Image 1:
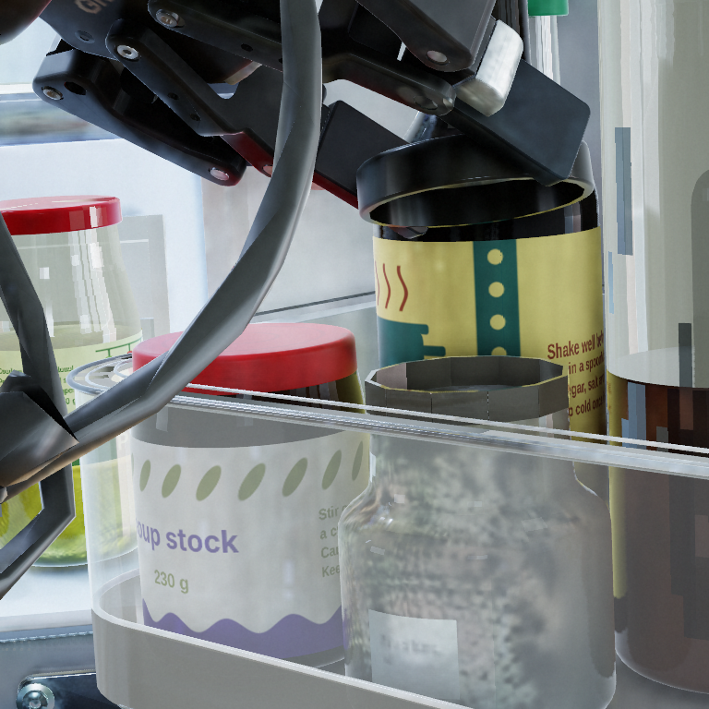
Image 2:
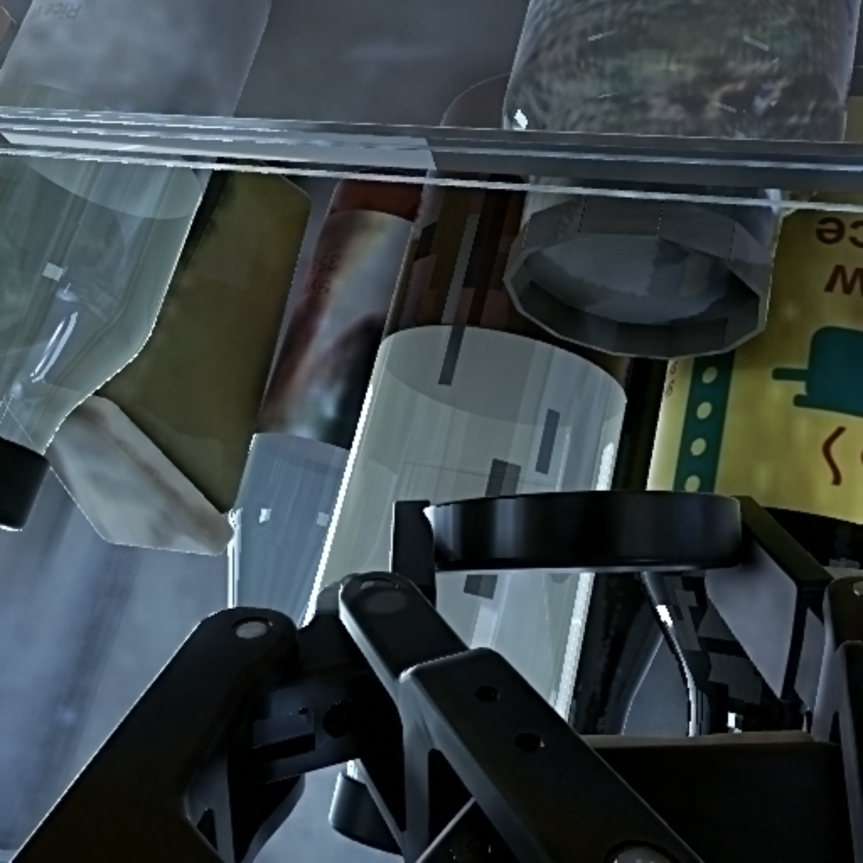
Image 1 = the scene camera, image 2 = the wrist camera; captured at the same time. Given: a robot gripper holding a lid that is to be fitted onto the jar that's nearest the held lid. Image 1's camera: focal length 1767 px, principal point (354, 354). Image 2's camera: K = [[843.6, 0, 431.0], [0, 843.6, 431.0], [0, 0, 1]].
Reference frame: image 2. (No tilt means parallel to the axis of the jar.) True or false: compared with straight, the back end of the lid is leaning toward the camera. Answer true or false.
false
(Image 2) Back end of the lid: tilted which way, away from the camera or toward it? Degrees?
Away from the camera, 8.2°
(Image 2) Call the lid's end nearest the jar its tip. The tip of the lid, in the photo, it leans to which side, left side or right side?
left
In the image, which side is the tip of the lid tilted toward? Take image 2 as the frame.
Left
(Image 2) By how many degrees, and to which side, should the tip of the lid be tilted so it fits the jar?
14.3° to the right
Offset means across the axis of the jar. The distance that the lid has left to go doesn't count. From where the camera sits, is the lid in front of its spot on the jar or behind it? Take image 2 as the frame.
behind
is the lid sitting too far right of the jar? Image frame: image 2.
no
